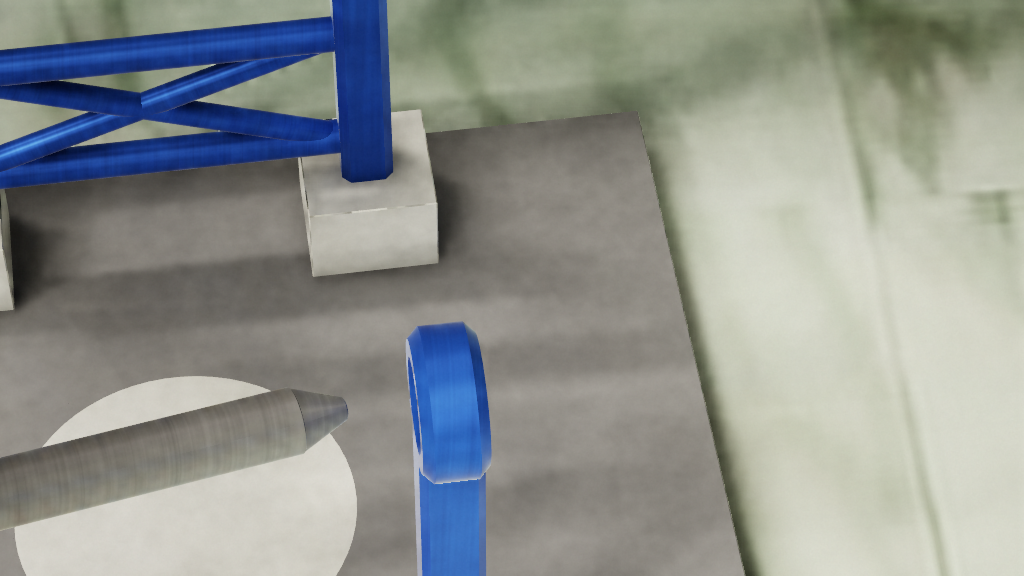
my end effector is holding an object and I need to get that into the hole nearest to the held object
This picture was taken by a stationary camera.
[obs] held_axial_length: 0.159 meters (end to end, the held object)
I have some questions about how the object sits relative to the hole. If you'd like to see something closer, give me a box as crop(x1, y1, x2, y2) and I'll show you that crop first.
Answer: crop(70, 196, 450, 576)
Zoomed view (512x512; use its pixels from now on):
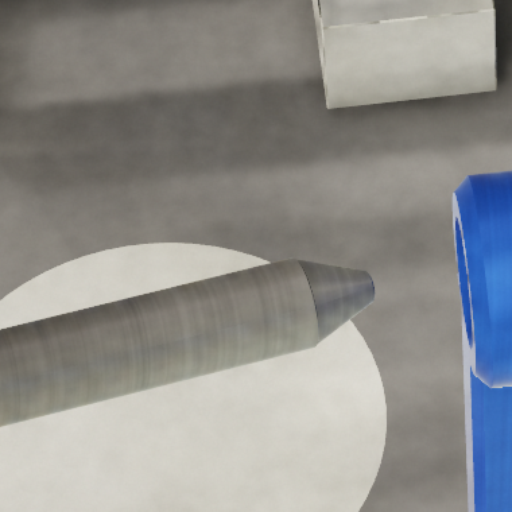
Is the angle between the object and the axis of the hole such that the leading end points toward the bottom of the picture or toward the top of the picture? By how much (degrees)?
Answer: Up, 7°
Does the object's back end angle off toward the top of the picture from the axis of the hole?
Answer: No
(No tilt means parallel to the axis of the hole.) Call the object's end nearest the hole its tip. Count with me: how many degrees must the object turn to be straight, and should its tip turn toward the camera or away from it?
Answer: 12 degrees, toward the camera.
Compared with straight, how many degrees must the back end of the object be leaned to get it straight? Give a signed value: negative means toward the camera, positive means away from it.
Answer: +12°
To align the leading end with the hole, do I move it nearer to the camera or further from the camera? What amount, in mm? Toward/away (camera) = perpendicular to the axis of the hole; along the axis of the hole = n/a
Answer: Unclear from this view: probably between 6.0 mm nearer and 6.0 mm further. I'd look again from closer, or from another side.
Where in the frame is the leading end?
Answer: x=370, y=285
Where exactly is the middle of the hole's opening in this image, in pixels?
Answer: x=464, y=283
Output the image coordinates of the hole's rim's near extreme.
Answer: x=467, y=283
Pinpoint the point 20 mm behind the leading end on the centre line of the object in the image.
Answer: x=224, y=322
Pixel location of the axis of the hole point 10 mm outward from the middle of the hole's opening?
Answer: x=387, y=292
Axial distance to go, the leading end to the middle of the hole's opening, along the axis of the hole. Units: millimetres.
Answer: 12.2 mm
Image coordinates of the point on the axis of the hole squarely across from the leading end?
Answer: x=371, y=294
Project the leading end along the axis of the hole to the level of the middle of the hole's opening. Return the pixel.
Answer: x=463, y=275
